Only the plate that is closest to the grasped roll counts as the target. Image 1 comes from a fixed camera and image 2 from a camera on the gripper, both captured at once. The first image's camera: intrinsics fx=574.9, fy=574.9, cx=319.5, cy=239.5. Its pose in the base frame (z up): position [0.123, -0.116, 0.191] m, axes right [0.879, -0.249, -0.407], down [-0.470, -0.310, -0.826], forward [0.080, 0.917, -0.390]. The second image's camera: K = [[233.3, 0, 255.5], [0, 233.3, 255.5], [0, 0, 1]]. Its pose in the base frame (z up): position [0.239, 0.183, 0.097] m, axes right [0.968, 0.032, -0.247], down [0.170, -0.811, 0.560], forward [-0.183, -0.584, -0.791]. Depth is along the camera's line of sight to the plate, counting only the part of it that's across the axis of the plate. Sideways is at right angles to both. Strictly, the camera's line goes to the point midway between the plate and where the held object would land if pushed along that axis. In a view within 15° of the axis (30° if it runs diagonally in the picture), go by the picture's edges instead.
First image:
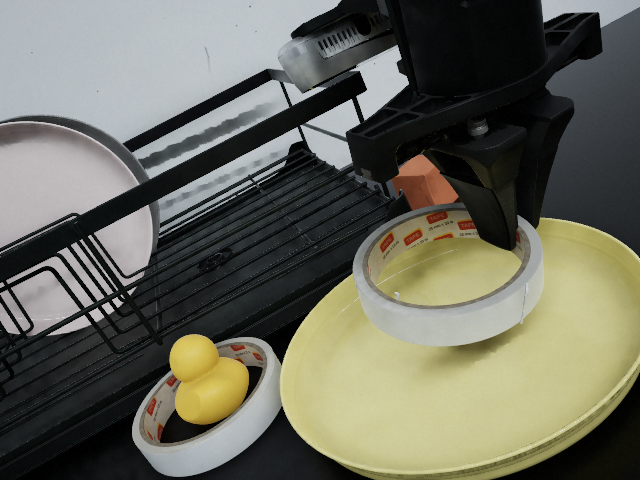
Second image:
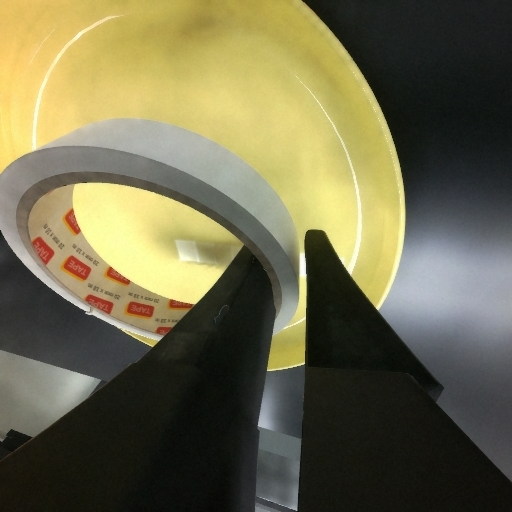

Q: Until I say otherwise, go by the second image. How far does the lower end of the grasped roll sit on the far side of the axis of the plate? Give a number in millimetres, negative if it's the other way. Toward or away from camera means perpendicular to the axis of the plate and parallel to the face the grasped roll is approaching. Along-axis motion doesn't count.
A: -15
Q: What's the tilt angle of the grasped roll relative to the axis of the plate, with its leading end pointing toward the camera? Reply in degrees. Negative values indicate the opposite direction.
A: 3
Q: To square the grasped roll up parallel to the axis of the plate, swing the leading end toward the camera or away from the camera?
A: away
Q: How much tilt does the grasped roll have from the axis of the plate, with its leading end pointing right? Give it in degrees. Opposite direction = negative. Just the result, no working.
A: -12
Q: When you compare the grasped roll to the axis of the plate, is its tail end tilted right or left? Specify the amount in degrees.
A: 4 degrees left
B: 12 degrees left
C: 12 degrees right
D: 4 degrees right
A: C
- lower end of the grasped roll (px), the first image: (449, 282)
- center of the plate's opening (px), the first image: (445, 317)
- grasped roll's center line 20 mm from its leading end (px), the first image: (443, 251)
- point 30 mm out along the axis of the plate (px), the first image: (425, 268)
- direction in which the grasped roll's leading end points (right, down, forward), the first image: [0.25, 0.80, 0.54]
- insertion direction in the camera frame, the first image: [0.41, 0.83, 0.39]
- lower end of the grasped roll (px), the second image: (179, 252)
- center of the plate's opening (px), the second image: (172, 254)
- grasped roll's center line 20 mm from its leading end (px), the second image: (157, 295)
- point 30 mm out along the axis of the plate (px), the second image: (127, 300)
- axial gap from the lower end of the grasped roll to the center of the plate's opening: 10 mm
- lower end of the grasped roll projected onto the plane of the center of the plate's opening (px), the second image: (191, 239)
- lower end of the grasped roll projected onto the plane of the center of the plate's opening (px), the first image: (455, 298)
